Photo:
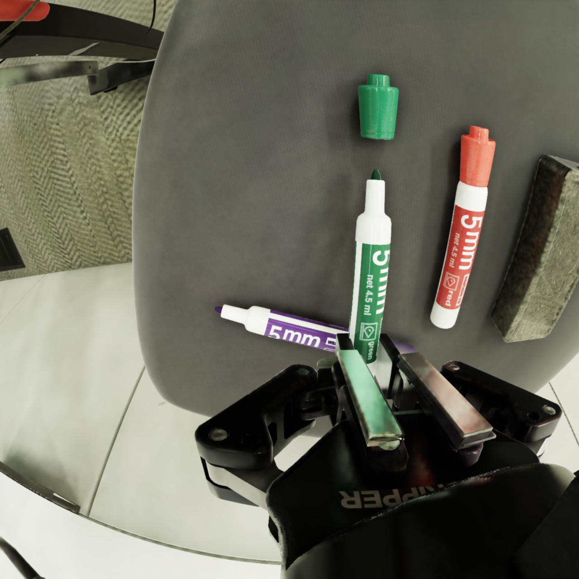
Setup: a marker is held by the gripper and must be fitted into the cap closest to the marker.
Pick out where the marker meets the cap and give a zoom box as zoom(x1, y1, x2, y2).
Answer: zoom(300, 120, 430, 250)
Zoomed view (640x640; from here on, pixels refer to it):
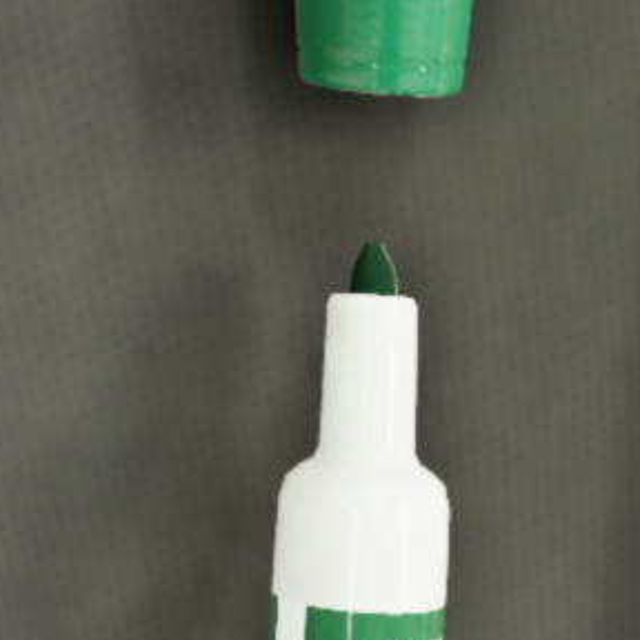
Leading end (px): (373, 244)
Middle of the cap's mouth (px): (380, 85)
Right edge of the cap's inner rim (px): (451, 91)
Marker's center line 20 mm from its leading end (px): (366, 446)
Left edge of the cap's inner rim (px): (309, 79)
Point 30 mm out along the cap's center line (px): (364, 376)
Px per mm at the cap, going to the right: 10.5
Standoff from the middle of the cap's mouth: 16 mm
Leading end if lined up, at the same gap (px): (373, 239)
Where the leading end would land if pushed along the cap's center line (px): (381, 87)
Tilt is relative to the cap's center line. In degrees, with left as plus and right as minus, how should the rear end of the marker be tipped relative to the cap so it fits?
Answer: +2.0°
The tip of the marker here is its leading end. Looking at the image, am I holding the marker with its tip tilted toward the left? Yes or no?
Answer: Yes
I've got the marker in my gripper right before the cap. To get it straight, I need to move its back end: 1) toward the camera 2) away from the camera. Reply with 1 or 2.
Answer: 2
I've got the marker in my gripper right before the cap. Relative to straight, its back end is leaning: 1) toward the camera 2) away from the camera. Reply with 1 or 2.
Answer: 1
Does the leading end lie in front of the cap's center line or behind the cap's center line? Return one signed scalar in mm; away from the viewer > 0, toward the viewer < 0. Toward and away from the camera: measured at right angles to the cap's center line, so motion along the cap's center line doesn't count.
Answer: -2
